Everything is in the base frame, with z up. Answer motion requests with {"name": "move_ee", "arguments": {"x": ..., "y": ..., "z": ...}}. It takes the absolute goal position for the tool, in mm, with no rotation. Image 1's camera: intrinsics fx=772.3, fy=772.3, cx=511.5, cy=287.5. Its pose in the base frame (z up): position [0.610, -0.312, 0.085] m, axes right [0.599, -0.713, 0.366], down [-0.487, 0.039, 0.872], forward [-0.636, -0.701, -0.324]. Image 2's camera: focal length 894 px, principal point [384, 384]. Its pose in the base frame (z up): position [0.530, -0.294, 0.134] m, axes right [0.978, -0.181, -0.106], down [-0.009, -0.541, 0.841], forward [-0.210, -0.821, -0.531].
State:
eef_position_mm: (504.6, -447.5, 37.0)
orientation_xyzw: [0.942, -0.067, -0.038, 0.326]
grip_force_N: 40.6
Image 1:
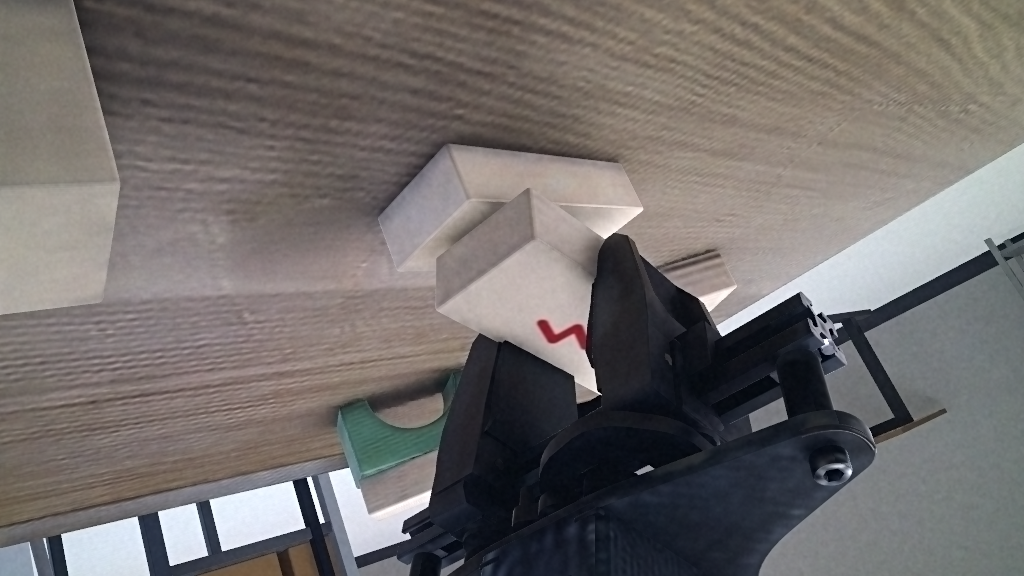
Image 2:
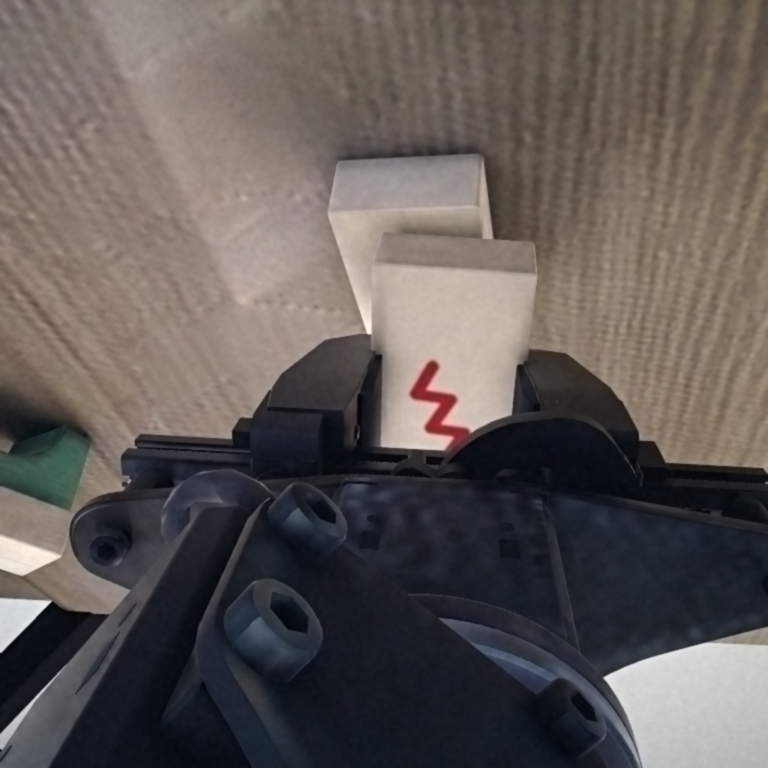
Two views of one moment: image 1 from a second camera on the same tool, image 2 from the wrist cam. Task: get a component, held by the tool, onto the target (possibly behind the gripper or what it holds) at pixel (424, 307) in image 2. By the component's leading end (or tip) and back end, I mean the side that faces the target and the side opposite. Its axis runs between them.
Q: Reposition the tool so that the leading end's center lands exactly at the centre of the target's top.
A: {"name": "move_ee", "arguments": {"x": 498.4, "y": -446.1, "z": 21.4}}
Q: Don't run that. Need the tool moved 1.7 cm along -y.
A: {"name": "move_ee", "arguments": {"x": 504.6, "y": -464.5, "z": 37.0}}
